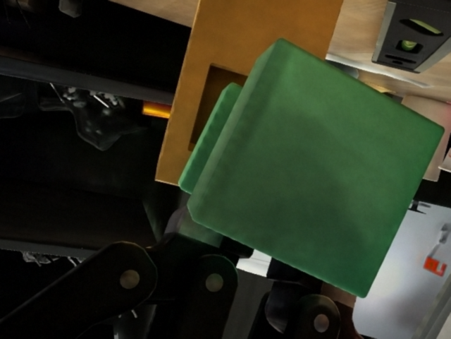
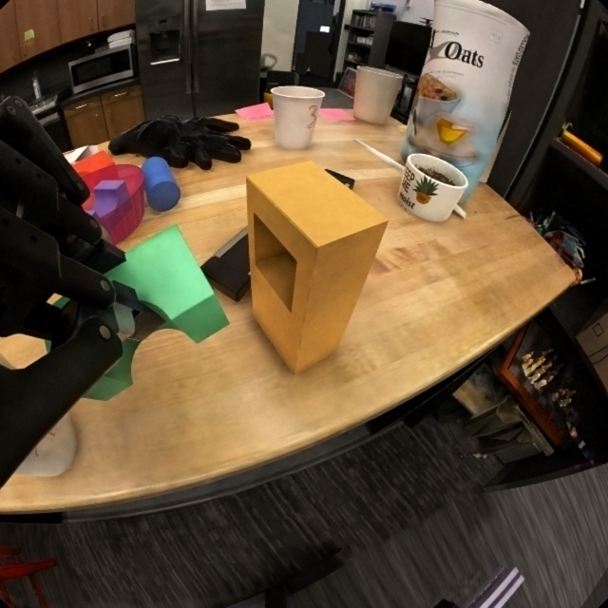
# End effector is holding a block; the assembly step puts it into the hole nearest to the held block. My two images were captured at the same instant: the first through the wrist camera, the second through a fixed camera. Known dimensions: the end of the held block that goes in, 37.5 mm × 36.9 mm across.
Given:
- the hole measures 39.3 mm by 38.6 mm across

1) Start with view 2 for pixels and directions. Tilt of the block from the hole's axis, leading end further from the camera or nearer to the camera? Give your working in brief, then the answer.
If it were straight, the block would be seen about 83° from end-on
It's seen about 89° from end-on
Its rear end leans 89 - 83 = 6° further from the camera, so its leading end points nearer to the camera
So: nearer
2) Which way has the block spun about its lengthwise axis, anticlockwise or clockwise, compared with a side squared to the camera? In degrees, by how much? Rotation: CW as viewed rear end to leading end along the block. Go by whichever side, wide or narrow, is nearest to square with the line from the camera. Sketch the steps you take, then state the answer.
Across its leading end, its midline runs from (187, 245) to (223, 311)
Square to the camera, that would run from (183, 238) to (224, 313)
So it's rolled about 30° anticlockwise
So: 30° anticlockwise
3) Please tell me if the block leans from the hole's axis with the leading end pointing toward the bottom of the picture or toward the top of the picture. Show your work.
Leading end at (203, 276)
20 mm back along its center line: (164, 299)
If it were straight, that would be at (161, 295)
The difference has a component of 5.2 px toward the bottom of the picture
At about 2.35 px/mm, that's 5.2 / 2.35 = 2.2 mm
Its rear end leans asin(2.2 / 20) = 6° that way, so its leading end points toward the top of the picture
So: up
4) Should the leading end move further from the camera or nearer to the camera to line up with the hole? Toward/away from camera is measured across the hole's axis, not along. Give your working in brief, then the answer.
Leading end at (203, 276), hole at (272, 263)
Gap along the axis ≈ 35.2 mm
Pushed straight in, it lands at (273, 247)
Its miss has a component of 7.1 px nearer to the camera
Scale that way ≈ 0.76 px/mm
Offset = 7.1 / 0.76 = 9.3 mm
So: further
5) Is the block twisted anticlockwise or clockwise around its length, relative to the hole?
clockwise
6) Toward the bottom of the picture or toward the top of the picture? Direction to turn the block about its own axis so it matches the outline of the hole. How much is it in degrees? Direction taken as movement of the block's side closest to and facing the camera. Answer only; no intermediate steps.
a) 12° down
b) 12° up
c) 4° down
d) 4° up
b
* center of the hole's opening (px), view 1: (242, 119)
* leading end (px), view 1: (247, 159)
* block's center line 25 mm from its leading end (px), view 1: (263, 162)
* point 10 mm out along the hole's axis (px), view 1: (246, 121)
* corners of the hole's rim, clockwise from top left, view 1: (210, 62), (297, 87), (272, 172), (187, 150)
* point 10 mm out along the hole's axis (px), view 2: (254, 270)
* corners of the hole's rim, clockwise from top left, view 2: (253, 211), (297, 261), (291, 313), (255, 265)
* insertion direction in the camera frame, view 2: [0.82, -0.41, 0.39]
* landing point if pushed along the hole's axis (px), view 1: (233, 144)
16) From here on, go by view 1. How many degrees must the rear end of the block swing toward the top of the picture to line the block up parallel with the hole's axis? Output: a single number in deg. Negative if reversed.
-9
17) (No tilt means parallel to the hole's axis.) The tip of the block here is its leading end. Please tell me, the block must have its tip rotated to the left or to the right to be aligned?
To the right.
